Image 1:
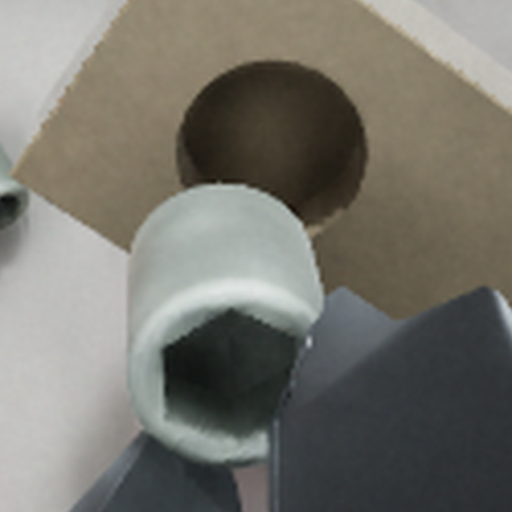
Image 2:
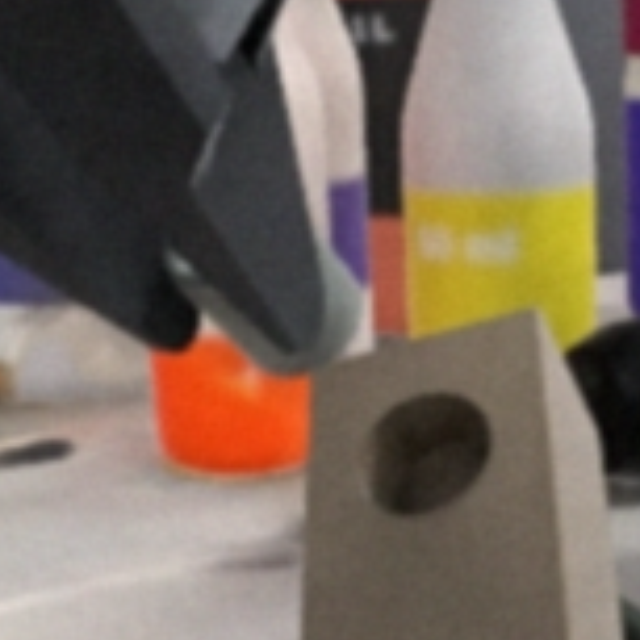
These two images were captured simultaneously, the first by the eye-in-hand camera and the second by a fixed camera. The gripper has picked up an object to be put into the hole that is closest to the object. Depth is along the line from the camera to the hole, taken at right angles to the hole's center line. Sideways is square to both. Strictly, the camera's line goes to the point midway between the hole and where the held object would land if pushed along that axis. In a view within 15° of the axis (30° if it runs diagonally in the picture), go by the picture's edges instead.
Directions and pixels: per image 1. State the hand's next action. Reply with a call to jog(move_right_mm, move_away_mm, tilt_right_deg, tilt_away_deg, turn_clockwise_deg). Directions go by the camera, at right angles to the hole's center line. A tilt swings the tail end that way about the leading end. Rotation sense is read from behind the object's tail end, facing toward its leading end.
jog(4.2, -1.9, -4, -5, 0)
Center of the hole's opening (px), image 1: (272, 154)
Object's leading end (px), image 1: (220, 266)
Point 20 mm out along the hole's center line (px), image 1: (276, 229)
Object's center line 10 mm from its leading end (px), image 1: (227, 328)
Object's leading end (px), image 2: (306, 324)
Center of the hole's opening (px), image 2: (422, 451)
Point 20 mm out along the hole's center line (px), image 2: (352, 347)
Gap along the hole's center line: 22.9 mm
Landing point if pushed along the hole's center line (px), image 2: (390, 443)
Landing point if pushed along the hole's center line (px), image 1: (224, 175)
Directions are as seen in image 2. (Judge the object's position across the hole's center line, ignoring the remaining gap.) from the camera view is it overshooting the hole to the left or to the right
to the left
